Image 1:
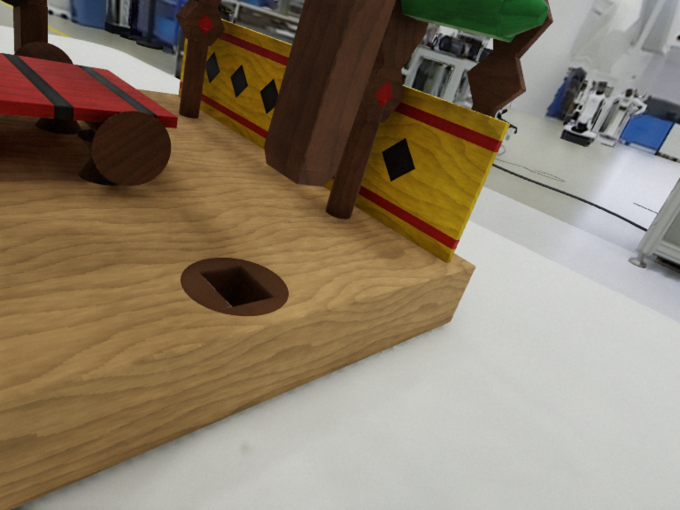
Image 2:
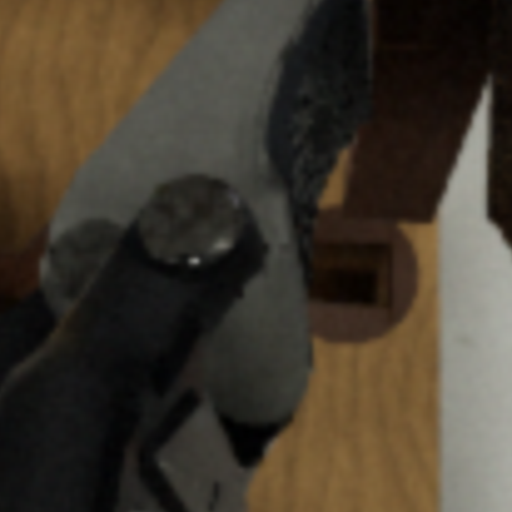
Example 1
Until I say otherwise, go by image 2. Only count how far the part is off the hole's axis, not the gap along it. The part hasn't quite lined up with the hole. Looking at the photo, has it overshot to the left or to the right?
It has overshot to the right.

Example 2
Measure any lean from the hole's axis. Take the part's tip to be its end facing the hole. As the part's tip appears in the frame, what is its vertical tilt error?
Tip tilted down

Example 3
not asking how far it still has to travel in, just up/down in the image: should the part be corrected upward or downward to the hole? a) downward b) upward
a

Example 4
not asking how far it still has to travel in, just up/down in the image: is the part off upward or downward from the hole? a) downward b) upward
b

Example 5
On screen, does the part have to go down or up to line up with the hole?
Down
